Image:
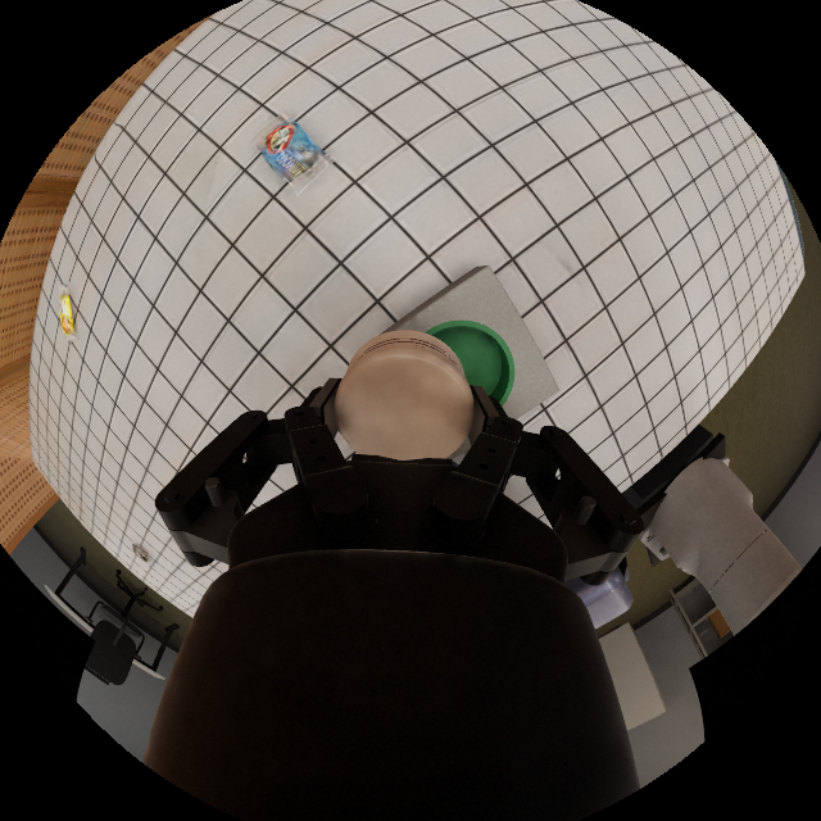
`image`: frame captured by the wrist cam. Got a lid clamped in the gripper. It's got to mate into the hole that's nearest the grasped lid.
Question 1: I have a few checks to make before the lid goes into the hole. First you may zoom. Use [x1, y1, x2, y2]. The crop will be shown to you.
[200, 180, 570, 550]
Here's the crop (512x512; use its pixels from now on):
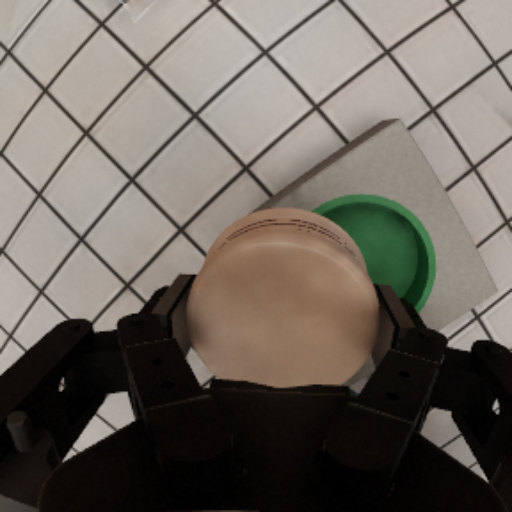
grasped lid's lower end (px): (284, 287)
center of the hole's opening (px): (360, 273)
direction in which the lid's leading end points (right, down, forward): [0.01, -0.52, 0.85]
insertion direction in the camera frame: [-0.01, -0.42, 0.91]
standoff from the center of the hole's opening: 30.2 mm
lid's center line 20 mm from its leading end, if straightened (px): (284, 308)
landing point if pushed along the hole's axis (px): (284, 264)
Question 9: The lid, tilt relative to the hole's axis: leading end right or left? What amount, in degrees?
right, 3°
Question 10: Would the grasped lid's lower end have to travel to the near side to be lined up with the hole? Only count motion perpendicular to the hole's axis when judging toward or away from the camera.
no
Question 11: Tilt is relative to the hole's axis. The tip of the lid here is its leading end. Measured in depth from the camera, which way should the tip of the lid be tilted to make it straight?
Away from the camera
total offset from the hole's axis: 35.1 mm
